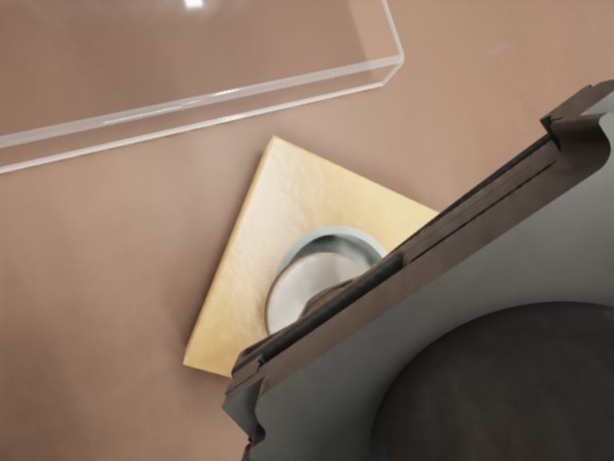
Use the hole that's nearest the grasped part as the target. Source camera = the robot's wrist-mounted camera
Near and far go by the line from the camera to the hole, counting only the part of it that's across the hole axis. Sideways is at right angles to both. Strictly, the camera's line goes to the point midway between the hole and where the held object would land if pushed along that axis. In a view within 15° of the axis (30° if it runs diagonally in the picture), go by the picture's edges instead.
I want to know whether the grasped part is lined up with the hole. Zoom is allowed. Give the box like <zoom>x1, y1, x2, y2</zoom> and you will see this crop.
<zoom>150, 201, 410, 461</zoom>
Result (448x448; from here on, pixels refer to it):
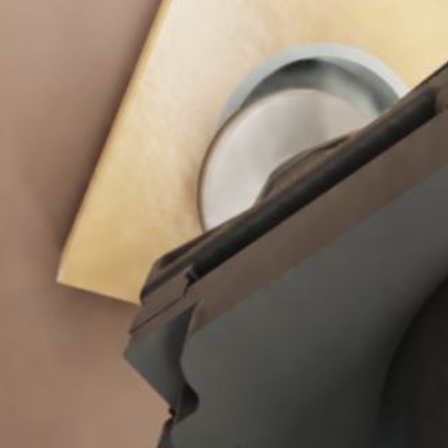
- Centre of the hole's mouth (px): (326, 158)
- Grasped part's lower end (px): (298, 190)
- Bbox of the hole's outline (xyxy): [225, 56, 417, 264]
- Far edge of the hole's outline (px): (412, 191)
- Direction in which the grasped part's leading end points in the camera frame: [-0.28, 0.05, 0.96]
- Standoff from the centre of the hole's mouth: 4.4 mm
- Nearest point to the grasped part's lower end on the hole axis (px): (331, 160)
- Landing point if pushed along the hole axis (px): (293, 188)
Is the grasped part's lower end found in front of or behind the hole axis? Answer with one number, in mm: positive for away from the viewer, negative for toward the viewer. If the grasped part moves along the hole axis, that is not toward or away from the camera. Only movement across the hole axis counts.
-7.1
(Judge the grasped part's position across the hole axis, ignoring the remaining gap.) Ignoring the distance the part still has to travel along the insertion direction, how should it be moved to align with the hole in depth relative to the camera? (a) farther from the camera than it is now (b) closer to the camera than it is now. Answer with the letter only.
a
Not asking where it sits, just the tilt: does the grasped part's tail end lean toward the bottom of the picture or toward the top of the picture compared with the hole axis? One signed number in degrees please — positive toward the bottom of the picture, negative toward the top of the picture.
+1
